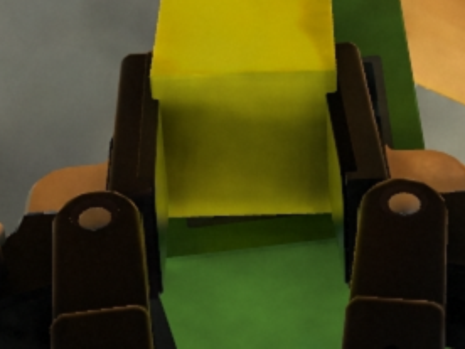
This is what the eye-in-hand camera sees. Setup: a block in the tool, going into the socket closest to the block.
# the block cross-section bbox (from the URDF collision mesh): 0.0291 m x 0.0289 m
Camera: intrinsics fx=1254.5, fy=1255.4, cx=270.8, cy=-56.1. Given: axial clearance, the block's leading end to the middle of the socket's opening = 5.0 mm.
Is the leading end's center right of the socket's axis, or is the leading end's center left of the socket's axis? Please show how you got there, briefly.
Leading end at (252, 160), socket at (289, 136)
Gap along the axis ≈ 5.0 mm
Pushed straight in, it lands at (256, 179)
Its miss has a component of 40.6 px left
Scale that way ≈ 5.51 px/mm
Offset = 40.6 / 5.51 = 7.4 mm
Final answer: Left

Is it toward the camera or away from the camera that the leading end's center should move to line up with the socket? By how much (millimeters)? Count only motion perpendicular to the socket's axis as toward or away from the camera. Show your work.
Leading end at (252, 160), socket at (289, 136)
Gap along the axis ≈ 5.0 mm
Pushed straight in, it lands at (256, 179)
Its miss has a component of 34.8 px toward the camera
Scale that way ≈ 4.09 px/mm
Offset = 34.8 / 4.09 = 8.5 mm
Final answer: Away, 8.5 mm

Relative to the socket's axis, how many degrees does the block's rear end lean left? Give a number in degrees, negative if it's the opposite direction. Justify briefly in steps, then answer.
Leading end at (252, 160)
20 mm back along its center line: (247, 67)
If it were straight, that would be at (233, 79)
The difference has a component of 15.6 px right
At about 5.98 px/mm, that's 15.6 / 5.98 = 2.6 mm
Its rear end leans asin(2.6 / 20) = 7° that way, so its leading end points left
Final answer: -7

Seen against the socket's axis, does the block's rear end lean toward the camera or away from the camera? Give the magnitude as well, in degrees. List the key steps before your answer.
If it were straight, the block would be seen about 43° from end-on
It's seen about 50° from end-on
Its rear end leans 50 - 43 = 7° away from the camera, so its leading end points toward the camera
Final answer: Away, 7 degrees

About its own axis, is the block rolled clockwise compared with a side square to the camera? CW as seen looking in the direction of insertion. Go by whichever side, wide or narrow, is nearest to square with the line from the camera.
Yes

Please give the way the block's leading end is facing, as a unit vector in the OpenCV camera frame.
[0.04, 0.87, 0.50]

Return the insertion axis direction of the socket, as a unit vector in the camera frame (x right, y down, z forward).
[0.15, 0.78, 0.61]
